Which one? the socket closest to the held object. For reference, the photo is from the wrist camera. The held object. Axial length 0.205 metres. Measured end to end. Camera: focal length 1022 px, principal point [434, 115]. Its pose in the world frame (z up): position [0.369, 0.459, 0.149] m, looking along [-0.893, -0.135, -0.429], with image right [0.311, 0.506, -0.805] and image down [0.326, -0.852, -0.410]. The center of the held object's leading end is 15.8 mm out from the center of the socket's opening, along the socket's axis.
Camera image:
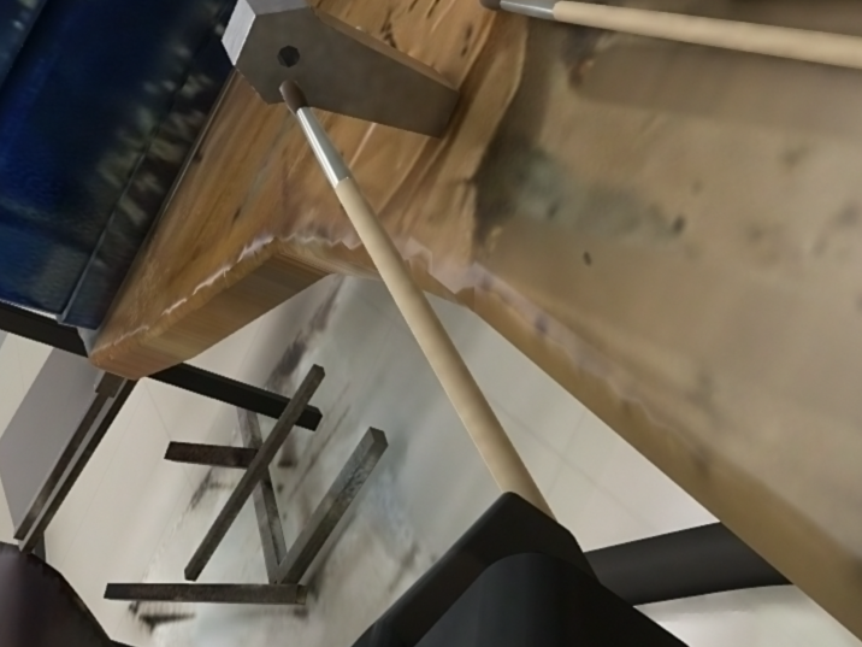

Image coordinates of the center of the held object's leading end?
[285, 80]
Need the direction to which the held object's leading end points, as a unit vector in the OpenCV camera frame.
[-0.40, -0.53, 0.75]
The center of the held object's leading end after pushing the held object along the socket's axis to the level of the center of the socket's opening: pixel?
[275, 65]
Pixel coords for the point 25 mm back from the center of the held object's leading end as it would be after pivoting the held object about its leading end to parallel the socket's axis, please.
[301, 108]
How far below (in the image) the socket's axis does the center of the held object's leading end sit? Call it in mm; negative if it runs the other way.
2.4
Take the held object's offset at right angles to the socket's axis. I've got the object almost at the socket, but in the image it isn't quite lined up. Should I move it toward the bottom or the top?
top
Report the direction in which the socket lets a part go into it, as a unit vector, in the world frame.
[-1.00, 0.00, 0.00]
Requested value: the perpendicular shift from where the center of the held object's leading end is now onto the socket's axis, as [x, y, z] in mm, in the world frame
[0.0, 4.2, -2.2]
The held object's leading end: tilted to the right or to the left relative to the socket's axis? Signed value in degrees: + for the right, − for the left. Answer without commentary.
-6
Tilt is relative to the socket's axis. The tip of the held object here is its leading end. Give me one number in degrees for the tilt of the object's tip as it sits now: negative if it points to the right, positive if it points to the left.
+6°
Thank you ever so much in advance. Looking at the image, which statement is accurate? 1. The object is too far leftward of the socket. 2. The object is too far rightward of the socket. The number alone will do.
1
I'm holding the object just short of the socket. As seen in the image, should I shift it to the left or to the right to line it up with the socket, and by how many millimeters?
To the right, 4.1 mm
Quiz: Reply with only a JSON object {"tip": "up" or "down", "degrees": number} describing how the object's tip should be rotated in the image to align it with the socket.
{"tip": "down", "degrees": 14}
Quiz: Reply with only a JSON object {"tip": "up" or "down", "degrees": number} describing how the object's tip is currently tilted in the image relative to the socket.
{"tip": "up", "degrees": 14}
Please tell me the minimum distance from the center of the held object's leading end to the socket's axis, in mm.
4.7
